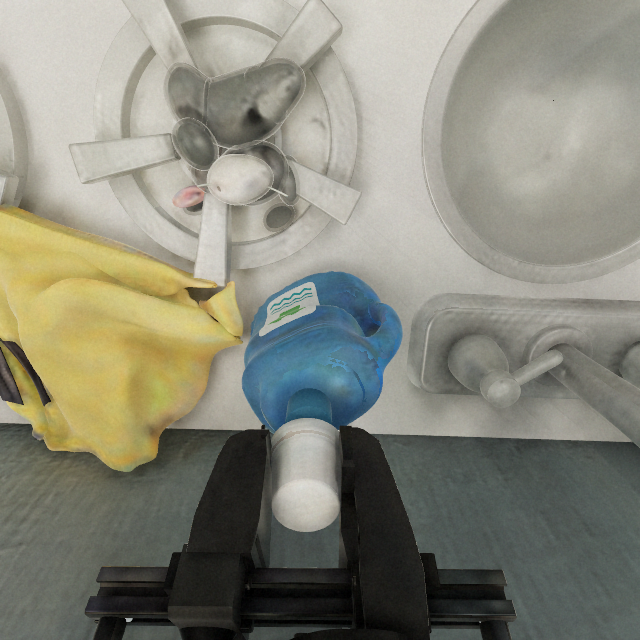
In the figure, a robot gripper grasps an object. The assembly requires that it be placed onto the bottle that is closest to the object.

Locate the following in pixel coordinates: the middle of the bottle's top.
(308, 427)
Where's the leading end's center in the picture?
(307, 449)
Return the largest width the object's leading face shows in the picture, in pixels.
77
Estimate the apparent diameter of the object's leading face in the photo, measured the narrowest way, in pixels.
62
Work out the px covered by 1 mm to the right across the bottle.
3.1
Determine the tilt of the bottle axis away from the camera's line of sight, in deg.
34
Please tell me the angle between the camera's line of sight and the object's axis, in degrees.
39
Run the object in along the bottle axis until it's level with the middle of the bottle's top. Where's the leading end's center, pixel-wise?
(307, 446)
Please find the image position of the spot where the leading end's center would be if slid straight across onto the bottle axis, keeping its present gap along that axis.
(308, 430)
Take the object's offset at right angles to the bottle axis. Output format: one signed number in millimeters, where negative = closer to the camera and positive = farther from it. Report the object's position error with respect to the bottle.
7.1
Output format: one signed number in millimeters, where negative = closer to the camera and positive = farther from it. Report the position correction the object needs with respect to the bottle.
-7.1
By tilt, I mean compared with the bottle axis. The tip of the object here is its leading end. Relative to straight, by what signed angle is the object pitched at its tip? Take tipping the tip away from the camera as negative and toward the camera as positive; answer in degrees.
+3°
